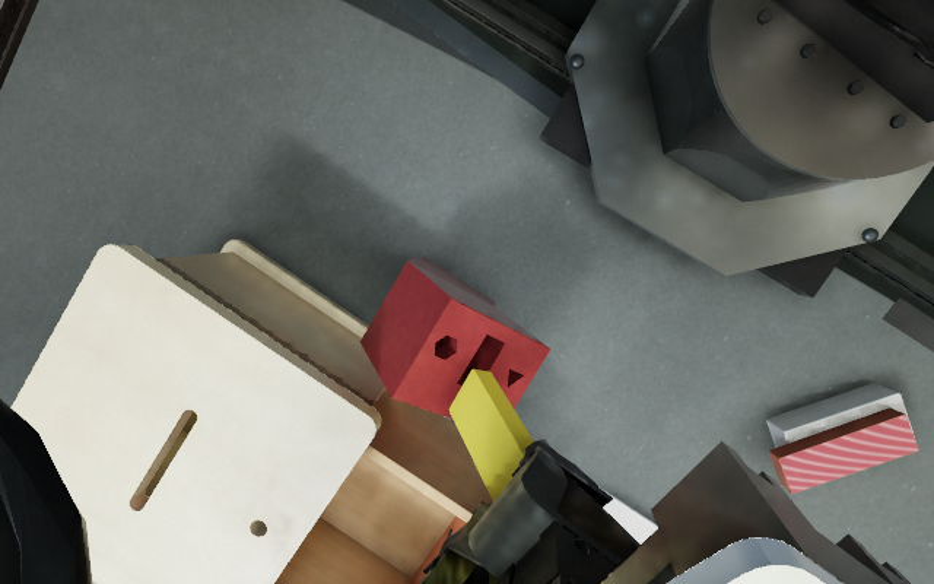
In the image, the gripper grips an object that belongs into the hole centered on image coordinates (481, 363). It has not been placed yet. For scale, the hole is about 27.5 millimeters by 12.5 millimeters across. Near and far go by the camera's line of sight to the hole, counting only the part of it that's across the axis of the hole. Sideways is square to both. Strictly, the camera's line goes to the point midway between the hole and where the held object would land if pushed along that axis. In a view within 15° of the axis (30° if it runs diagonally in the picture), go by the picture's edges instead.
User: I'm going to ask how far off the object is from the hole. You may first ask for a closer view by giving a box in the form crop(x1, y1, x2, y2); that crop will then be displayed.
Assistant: crop(330, 330, 540, 540)
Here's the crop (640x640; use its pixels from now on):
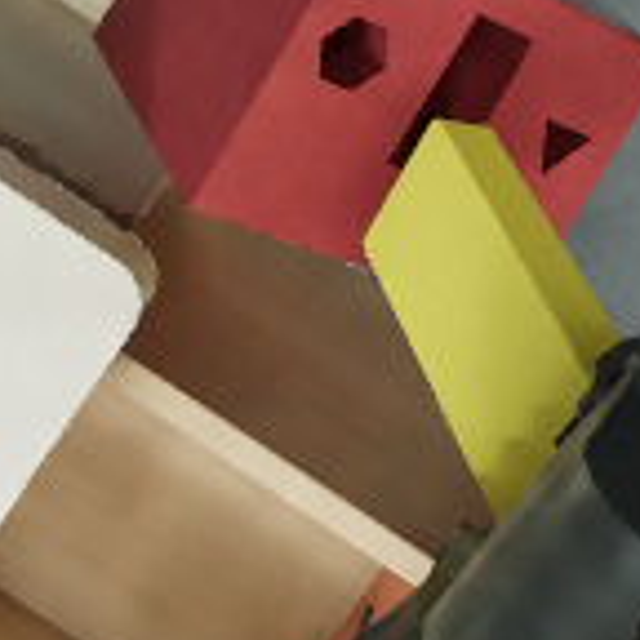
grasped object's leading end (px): [423, 181]
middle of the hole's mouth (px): [462, 101]
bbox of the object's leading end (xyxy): [360, 113, 487, 245]
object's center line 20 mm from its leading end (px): [478, 280]
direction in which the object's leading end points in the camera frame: [-0.38, -0.53, 0.76]
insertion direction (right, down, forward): [-0.42, -0.33, 0.85]
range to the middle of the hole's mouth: 23.2 cm
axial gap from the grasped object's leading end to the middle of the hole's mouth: 9.1 mm
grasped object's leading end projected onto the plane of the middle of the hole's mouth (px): [398, 152]
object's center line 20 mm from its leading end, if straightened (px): [485, 254]
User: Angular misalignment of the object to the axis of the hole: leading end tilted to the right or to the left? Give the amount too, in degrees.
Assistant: 9 deg right
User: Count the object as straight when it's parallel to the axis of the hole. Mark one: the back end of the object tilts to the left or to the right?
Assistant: left
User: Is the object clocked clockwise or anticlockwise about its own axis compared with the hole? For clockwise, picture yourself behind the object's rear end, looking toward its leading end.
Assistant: anticlockwise
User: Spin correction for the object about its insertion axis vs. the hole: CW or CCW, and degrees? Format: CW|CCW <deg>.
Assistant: CW 11
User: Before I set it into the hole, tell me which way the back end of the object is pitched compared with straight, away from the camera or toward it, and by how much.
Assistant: Away from the camera by 9°
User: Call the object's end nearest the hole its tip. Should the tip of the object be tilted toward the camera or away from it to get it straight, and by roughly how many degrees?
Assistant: Away from the camera, 9°
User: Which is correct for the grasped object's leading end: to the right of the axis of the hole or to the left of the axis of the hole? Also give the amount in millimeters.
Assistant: 12.6 mm left
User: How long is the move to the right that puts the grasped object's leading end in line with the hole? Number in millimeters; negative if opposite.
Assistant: 12.6
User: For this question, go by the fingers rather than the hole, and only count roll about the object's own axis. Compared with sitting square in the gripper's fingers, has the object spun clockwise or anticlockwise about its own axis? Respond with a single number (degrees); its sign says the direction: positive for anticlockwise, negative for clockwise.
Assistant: 11
